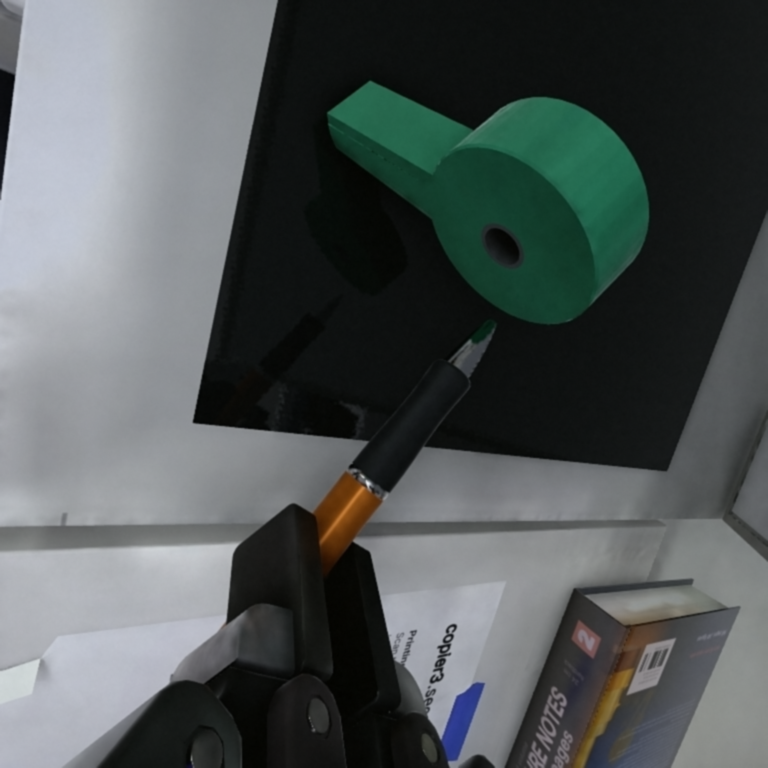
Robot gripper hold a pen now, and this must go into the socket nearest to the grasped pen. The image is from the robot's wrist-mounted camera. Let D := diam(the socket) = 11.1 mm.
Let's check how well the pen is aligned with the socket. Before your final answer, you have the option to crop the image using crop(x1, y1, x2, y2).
crop(400, 140, 660, 400)
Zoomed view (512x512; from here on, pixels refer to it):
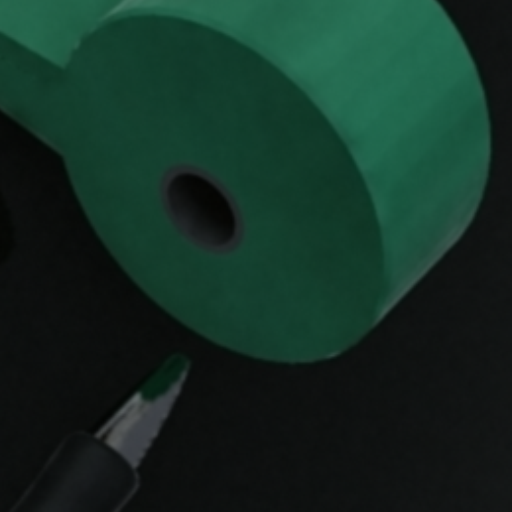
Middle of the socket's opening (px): [200, 210]
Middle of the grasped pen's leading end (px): [182, 359]
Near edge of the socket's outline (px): [218, 189]
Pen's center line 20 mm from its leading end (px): [96, 468]
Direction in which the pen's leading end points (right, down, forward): [0.62, -0.76, 0.17]
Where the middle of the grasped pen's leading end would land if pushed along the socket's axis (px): [240, 302]
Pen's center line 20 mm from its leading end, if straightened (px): [84, 455]
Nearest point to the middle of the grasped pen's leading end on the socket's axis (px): [137, 268]
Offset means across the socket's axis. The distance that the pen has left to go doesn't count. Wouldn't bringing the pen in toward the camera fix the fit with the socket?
Yes
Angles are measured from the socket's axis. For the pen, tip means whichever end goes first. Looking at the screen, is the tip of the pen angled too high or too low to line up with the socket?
Too high
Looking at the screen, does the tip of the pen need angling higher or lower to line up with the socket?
Lower
